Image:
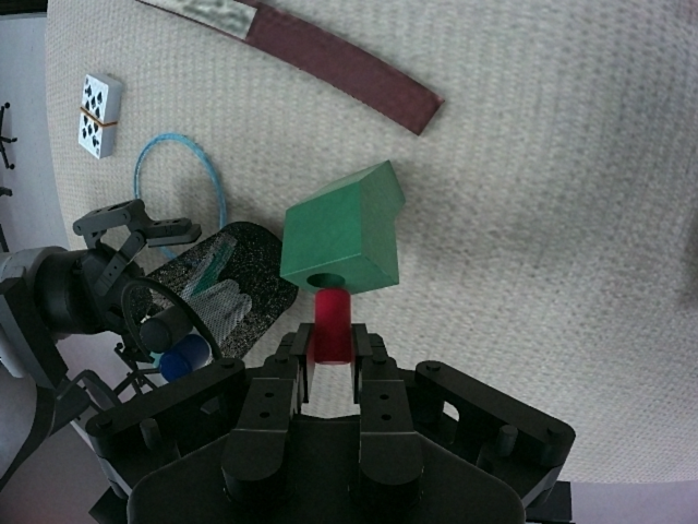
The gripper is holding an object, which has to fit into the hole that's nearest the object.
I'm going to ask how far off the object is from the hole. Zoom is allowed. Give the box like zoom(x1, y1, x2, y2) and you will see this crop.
zoom(250, 230, 410, 390)
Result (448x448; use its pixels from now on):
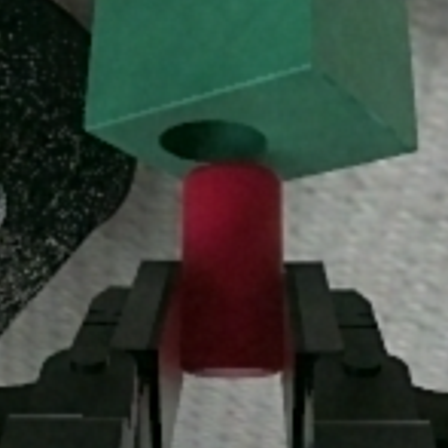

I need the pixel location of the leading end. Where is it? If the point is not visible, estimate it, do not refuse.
(232, 176)

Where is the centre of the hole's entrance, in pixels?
(213, 142)

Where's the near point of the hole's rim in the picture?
(212, 120)

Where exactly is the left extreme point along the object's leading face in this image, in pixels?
(182, 175)

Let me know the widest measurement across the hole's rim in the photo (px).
109

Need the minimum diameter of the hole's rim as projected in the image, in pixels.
42

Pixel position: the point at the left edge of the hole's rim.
(158, 141)

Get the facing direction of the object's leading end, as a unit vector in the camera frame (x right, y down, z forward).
[-0.02, -0.91, 0.42]

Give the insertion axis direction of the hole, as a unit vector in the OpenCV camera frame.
[-0.01, -0.90, 0.44]

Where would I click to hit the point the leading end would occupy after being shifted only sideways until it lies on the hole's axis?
(212, 158)

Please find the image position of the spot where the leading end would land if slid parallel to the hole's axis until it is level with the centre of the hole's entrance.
(232, 160)

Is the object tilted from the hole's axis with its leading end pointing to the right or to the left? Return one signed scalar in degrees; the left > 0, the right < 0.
0

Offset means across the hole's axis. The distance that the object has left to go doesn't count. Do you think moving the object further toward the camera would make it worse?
No
